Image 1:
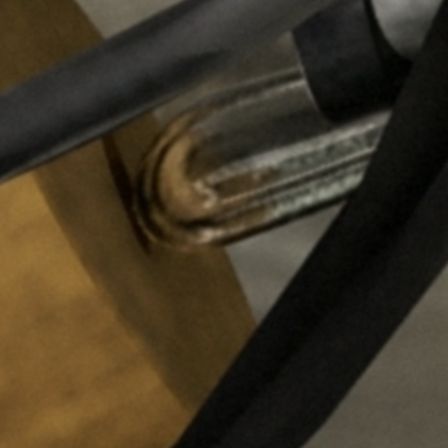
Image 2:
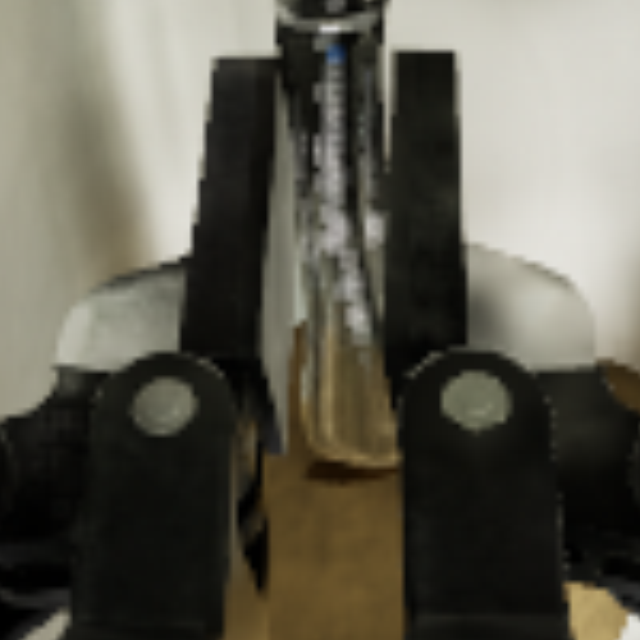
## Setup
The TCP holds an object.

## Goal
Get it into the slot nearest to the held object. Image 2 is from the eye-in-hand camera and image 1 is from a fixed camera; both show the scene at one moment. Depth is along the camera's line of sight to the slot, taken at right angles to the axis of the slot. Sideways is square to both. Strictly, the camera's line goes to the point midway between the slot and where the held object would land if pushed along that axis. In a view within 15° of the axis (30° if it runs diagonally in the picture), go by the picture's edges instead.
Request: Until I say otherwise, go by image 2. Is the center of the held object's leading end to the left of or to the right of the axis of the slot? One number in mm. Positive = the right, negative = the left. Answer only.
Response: +1.8
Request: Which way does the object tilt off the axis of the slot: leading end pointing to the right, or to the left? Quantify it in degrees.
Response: left, 13 deg
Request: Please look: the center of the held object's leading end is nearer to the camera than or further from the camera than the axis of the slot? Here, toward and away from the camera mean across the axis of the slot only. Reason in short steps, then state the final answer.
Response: Image 2: leading end at (378, 463), slot at (365, 464)
Image 1: leading end at (137, 190), slot at (123, 184)
Let g be the gap along the axis, d the offset away from image 2's camera, and s the offset to the right in image 2
s ≈ 1.8 mm
In image 2 it looks -1.3 mm out along the axis: 0.59 g + 0.8 d - 0.01 s = -1.3
In image 1 it looks 1.1 mm out along the axis: 0.98 g + 0.21 d - 0.03 s = 1.1
Solving: g = 1.8 mm, d = -2.9 mm
Answer: nearer
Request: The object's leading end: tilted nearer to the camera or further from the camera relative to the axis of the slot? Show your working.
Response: Leading end at (378, 463)
50 mm back along its center line: (359, 314)
If it were straight, that would be at (242, 300)
The difference has a component of 69.0 px nearer to the camera
At about 5.24 px/mm, that's 69.0 / 5.24 = 13.2 mm
Its tail end leans asin(13.2 / 50) = 15° that way, so its leading end points further from the camera
Answer: further
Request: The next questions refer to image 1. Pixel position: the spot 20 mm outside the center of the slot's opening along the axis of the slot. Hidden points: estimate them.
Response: (268, 103)
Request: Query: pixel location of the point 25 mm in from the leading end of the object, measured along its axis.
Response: (319, 135)
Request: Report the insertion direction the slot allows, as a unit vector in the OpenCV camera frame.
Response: [-0.86, 0.48, 0.15]
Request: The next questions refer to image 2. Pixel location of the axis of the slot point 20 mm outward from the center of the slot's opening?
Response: (316, 407)
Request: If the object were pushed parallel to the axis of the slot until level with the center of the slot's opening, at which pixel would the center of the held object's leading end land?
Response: (381, 467)
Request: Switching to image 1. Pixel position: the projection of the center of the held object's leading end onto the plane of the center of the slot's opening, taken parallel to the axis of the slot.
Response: (124, 197)
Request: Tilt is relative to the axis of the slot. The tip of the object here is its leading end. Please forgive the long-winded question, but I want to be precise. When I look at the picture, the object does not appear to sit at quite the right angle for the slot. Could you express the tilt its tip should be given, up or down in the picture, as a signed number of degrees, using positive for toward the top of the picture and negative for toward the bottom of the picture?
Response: -11°
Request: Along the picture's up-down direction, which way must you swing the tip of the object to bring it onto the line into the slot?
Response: Downward
